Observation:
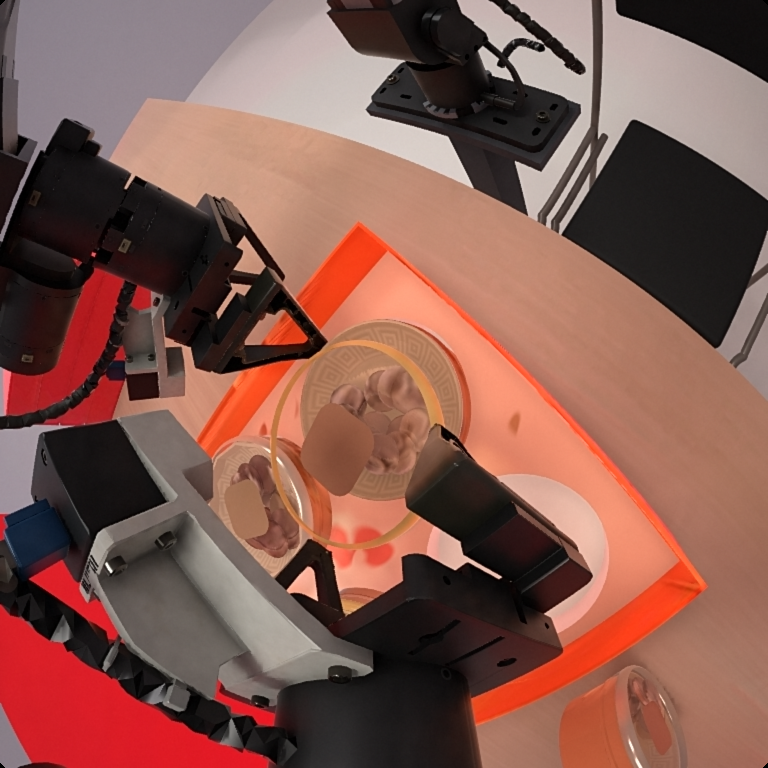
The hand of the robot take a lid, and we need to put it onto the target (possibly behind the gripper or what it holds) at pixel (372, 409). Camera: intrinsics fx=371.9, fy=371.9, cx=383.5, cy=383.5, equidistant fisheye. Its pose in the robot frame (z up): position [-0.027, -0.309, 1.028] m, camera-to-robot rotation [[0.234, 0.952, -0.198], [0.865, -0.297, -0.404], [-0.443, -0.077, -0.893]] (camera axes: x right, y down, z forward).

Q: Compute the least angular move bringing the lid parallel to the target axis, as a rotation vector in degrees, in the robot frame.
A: [-3, 7, 0]
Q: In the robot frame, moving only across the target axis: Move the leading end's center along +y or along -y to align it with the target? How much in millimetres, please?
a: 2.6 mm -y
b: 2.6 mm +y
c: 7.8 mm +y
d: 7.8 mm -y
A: c
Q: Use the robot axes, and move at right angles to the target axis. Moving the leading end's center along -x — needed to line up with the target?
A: Yes
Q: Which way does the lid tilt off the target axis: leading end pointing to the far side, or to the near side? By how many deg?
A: Near side, 5 degrees
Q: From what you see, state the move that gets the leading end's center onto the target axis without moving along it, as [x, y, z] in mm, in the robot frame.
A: [-18.2, 7.8, 0.0]
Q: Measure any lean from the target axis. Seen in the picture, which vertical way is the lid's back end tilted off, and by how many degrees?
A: Up, 6°
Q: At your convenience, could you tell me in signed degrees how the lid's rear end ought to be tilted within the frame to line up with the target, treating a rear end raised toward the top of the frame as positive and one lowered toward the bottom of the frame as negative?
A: -6°
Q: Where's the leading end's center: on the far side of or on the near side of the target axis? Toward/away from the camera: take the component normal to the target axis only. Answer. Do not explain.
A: Far side
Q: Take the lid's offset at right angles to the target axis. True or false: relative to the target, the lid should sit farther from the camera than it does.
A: False
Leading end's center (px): (354,444)
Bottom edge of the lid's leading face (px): (353,544)
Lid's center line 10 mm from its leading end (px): (343,443)
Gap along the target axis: 15.6 mm
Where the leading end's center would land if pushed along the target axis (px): (367,442)
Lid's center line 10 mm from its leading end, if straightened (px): (344,445)
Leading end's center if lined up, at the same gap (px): (358,409)
